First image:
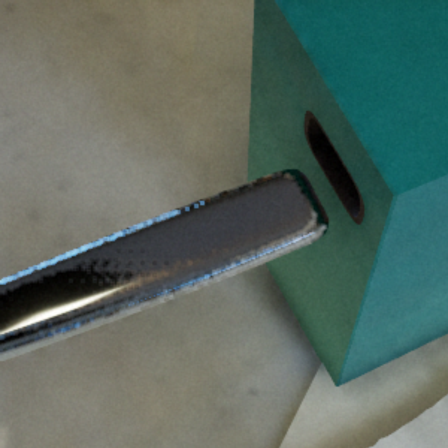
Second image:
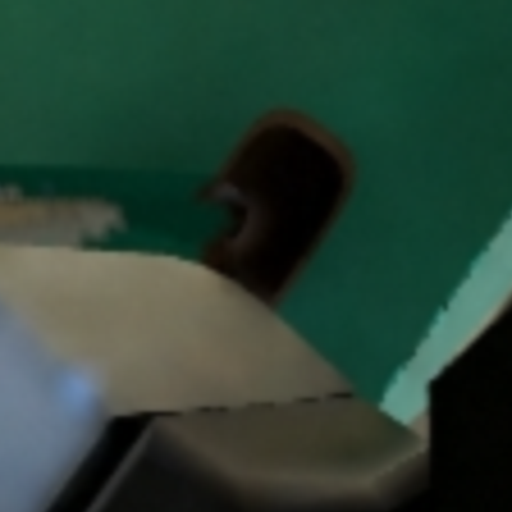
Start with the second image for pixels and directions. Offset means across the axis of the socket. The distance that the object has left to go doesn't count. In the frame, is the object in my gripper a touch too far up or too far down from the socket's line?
down
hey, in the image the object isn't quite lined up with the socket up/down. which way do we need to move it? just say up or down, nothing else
up
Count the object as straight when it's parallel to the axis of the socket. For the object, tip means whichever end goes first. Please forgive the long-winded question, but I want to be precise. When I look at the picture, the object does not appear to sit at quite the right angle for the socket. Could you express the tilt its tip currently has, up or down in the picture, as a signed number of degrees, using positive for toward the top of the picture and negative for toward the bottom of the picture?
-5°
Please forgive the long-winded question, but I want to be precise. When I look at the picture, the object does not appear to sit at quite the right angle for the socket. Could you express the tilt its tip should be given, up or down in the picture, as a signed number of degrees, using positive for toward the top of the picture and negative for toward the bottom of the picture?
+5°
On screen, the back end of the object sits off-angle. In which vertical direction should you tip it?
Down
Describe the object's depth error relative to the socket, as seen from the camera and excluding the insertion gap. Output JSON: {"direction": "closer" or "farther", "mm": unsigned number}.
{"direction": "farther", "mm": 3.9}
